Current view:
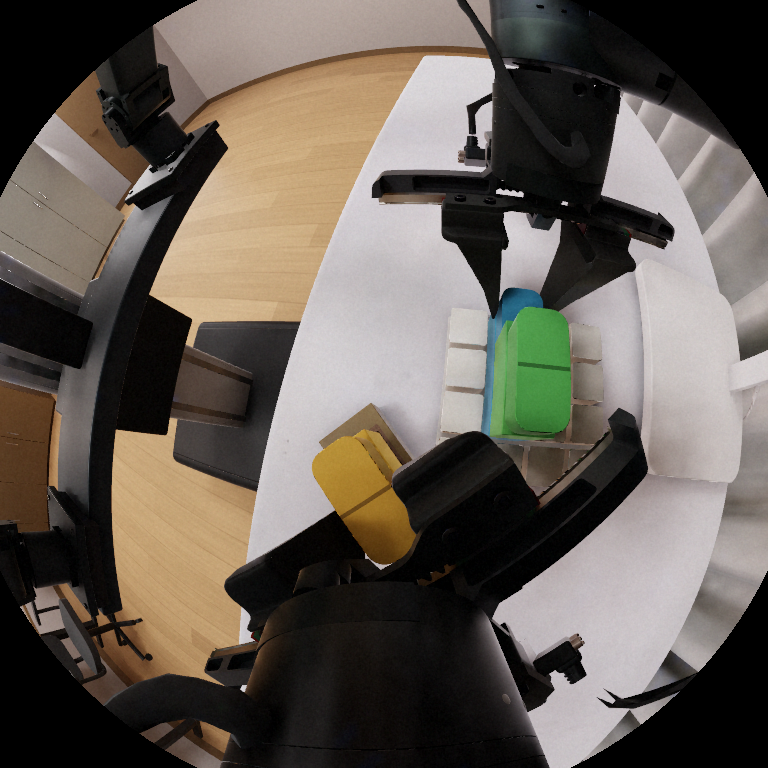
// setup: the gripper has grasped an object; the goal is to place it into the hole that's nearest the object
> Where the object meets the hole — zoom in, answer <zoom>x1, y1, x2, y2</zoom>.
<zoom>270, 400, 450, 580</zoom>
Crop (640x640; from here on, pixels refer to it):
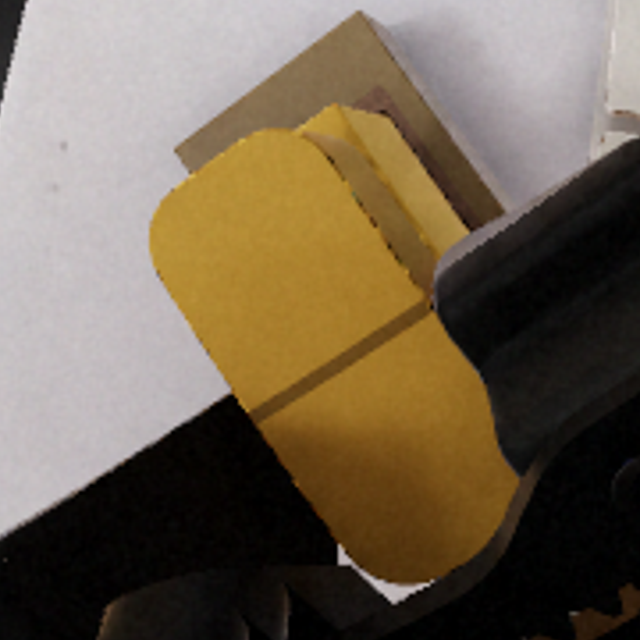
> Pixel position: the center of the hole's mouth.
(414, 286)
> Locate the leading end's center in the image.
(418, 305)
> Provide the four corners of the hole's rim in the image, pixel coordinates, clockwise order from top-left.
(259, 199), (384, 107), (577, 371), (443, 460)
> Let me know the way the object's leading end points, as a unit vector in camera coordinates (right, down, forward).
[0.18, 0.21, 0.96]
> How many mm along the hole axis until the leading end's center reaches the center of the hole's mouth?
Hard to tell from nearly end-on: about 6 to 27 mm. A side view would settle it.
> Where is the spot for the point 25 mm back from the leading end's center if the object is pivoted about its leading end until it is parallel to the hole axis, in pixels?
(389, 326)
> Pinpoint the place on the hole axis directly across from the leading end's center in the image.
(394, 299)
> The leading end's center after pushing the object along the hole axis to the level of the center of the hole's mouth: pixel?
(435, 291)
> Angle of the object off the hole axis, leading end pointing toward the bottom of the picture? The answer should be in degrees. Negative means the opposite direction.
0
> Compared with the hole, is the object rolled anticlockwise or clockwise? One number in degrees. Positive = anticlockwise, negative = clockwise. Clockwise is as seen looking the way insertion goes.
-1
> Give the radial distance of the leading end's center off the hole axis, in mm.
4
